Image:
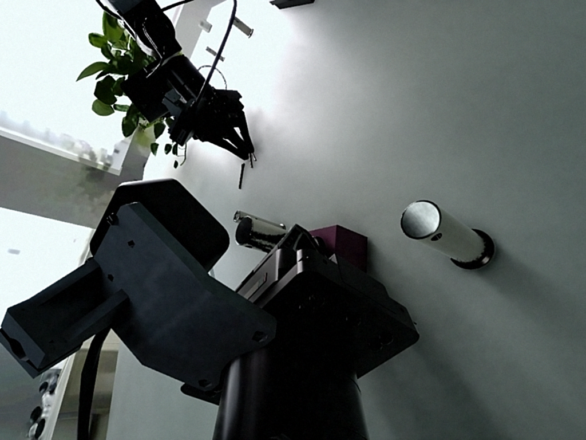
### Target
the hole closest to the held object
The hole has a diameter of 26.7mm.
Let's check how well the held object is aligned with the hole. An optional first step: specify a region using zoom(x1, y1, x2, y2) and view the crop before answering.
zoom(220, 190, 340, 310)
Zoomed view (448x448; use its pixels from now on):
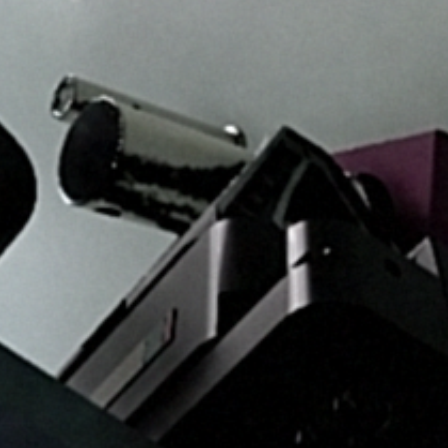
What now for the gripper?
Swing the held object's rear end 3.9° to the far side, pivoting on its leading end. Move the held object 0.6 mm toward the top of the picture. Then push it straight in.
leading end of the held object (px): x=337, y=231
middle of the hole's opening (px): x=350, y=231
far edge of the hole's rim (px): x=313, y=220
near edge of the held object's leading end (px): x=379, y=244
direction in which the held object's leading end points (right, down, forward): [0.72, 0.29, 0.62]
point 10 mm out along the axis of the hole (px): x=316, y=221
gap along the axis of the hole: 3.7 mm
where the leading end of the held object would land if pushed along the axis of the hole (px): x=350, y=235
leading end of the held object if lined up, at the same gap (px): x=337, y=228
